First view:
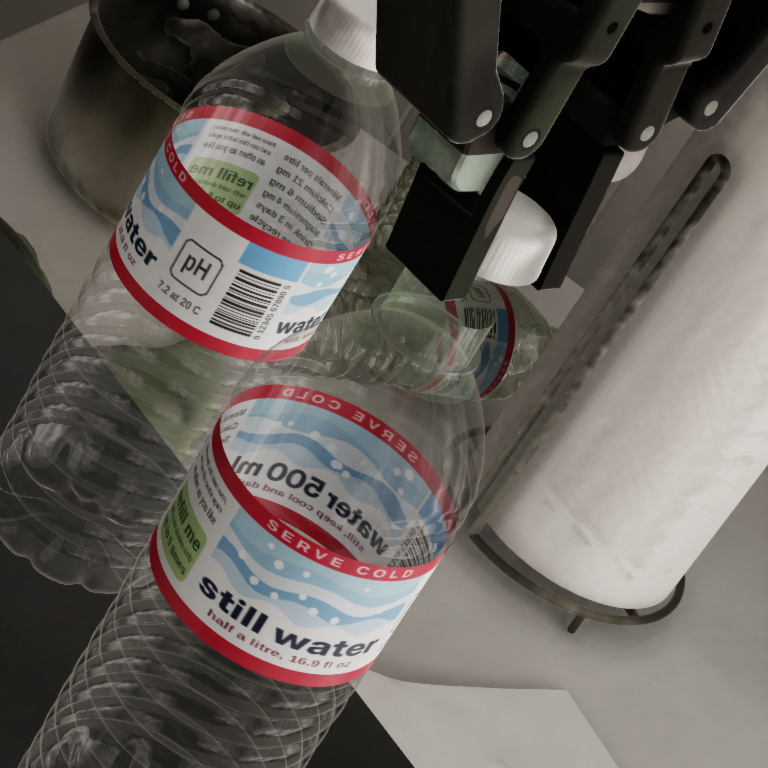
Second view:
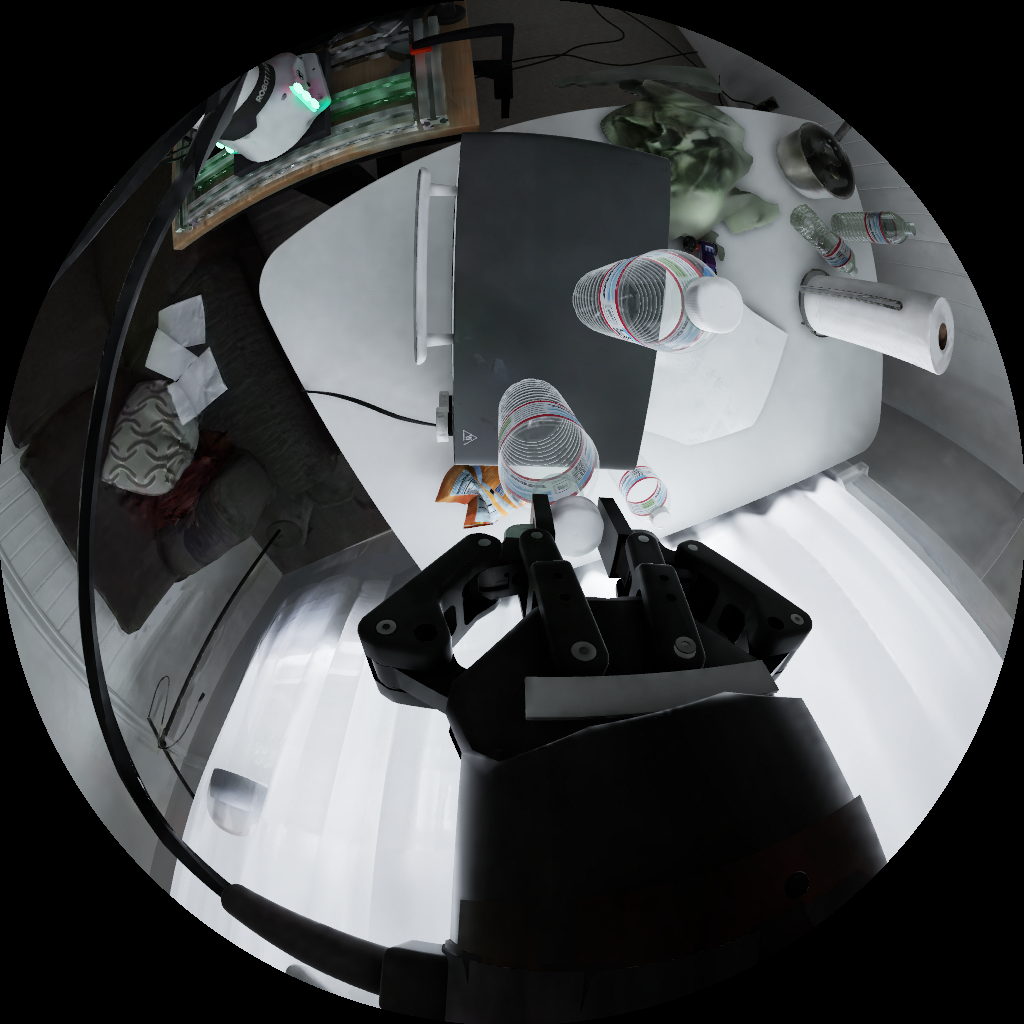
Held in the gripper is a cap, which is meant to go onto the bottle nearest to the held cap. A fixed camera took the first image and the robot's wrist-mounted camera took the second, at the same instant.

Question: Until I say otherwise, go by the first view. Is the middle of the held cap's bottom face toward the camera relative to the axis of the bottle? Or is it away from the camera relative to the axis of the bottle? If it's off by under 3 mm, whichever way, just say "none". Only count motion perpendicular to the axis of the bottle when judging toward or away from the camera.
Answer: Away

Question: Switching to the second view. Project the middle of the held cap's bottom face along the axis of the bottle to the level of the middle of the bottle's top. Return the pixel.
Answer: [564, 496]

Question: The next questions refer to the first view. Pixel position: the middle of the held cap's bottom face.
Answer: [484, 249]

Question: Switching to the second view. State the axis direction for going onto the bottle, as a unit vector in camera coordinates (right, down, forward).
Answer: [-0.03, -0.53, 0.84]

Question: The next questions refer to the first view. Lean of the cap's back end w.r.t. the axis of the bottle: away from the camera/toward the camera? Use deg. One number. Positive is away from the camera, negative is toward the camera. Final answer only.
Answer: 1

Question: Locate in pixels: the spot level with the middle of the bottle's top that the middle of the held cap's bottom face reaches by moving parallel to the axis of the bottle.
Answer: [436, 326]

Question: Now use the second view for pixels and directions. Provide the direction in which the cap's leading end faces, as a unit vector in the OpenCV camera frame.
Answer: [0.00, -0.47, 0.88]

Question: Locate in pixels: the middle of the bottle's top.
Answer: [557, 498]

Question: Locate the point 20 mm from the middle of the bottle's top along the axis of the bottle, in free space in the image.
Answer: [563, 519]

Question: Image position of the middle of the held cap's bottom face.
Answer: [572, 521]

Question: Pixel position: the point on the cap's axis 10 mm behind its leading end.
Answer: [575, 532]

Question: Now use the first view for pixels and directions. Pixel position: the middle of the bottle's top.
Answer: [427, 330]

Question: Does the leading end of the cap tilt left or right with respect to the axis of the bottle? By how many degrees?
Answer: Right, 5°

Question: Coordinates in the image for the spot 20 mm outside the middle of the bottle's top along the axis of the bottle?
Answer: [469, 264]
